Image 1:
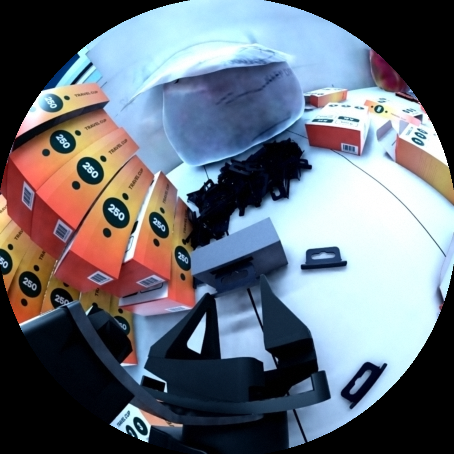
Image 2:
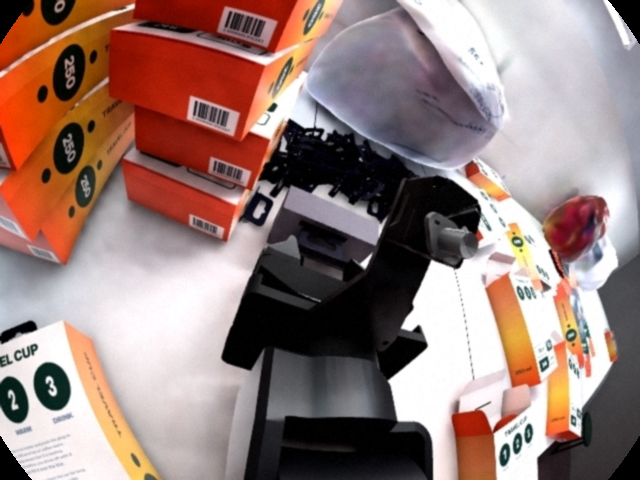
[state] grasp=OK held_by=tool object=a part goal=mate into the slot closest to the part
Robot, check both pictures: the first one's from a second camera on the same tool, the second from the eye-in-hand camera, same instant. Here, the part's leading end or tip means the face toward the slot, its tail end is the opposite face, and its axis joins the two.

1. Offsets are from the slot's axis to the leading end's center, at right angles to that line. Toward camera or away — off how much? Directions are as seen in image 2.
2.3 mm away from the camera.

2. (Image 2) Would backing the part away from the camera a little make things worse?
Yes

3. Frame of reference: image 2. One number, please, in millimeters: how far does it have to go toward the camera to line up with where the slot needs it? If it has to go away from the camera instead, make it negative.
+2.3 mm
